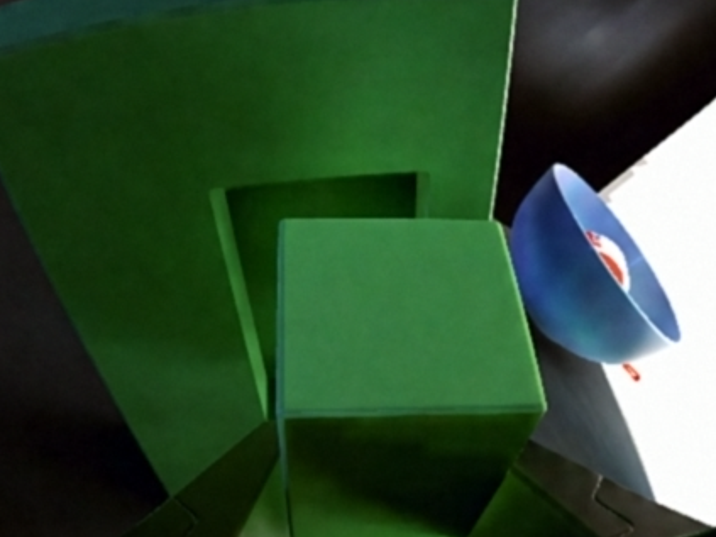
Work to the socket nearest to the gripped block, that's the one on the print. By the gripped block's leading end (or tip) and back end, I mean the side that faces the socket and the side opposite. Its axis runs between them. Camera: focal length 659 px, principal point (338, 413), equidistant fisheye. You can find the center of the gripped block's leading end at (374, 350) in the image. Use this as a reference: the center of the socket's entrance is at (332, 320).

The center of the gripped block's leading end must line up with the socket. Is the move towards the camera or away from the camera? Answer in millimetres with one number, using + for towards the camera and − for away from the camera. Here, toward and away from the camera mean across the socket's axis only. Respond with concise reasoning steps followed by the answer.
Leading end at (374, 350), socket at (332, 320)
Gap along the axis ≈ 15.7 mm
Pushed straight in, it lands at (366, 282)
Its miss has a component of 34.3 px towards the camera
Scale that way ≈ 3.77 px/mm
Offset = 34.3 / 3.77 = 9.1 mm
So: -9.1
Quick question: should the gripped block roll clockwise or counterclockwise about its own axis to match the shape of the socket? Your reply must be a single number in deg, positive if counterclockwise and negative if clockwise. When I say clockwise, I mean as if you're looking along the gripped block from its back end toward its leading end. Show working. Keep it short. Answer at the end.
Across its leading end, its midline runs from (286, 352) to (460, 349)
Matched to the socket, that would run from (286, 356) to (461, 345)
So it's rolled about 5° clockwise
So: 5
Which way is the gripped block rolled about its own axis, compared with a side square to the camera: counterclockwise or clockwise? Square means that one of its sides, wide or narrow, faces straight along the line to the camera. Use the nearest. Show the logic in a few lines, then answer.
Across its leading end, its midline runs from (286, 352) to (460, 349)
Square to the camera, that would run from (287, 358) to (461, 343)
So it's rolled about 7° clockwise
So: Clockwise
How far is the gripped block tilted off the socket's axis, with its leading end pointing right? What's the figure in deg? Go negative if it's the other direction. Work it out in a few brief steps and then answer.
Leading end at (374, 350)
20 mm back along its center line: (384, 462)
If it were straight, that would be at (386, 457)
The difference has a component of 2.7 px left
At about 6.84 px/mm, that's 2.7 / 6.84 = 0.4 mm
Its back end leans asin(0.4 / 20) = 1° that way, so its leading end points right
So: 1
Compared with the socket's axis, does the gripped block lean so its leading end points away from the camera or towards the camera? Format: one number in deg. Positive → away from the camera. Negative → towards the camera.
-5
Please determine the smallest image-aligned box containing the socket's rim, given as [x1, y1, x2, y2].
[208, 171, 430, 422]
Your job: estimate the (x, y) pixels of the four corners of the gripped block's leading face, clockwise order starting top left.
(278, 216), (501, 218), (432, 434), (291, 437)
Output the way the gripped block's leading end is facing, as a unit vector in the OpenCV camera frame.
[-0.04, -0.87, 0.49]
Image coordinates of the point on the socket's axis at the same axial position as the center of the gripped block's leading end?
(336, 387)
